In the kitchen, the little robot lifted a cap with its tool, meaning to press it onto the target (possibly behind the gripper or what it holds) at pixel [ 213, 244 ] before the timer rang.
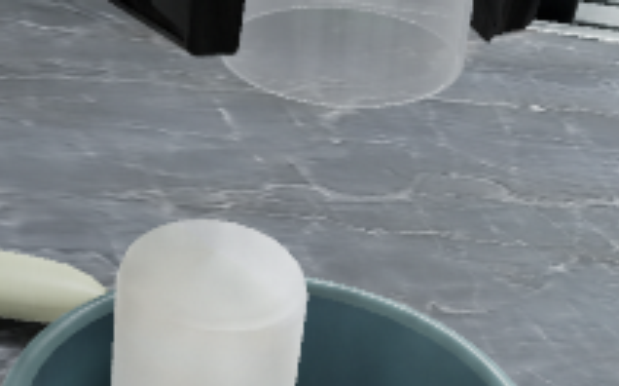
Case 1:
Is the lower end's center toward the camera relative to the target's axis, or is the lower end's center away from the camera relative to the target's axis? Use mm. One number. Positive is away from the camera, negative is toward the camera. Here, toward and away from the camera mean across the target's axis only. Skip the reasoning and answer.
-4.6
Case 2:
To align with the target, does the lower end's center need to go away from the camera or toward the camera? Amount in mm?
4.6 mm away
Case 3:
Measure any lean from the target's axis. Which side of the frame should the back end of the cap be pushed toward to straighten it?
Right
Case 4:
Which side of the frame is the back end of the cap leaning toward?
Left
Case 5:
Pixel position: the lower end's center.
(340, 53)
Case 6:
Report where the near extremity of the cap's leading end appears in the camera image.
(339, 107)
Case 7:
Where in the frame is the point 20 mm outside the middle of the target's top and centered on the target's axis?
(227, 85)
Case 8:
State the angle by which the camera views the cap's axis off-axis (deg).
67.0
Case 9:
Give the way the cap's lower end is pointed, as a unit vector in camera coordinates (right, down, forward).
[-0.05, 0.75, 0.66]
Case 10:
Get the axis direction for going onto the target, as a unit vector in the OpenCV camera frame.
[-0.11, 0.76, 0.64]
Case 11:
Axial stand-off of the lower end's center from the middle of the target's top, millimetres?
27.0 mm
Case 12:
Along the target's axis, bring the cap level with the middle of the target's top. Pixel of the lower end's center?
(307, 276)
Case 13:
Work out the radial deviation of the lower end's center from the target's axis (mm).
12.5
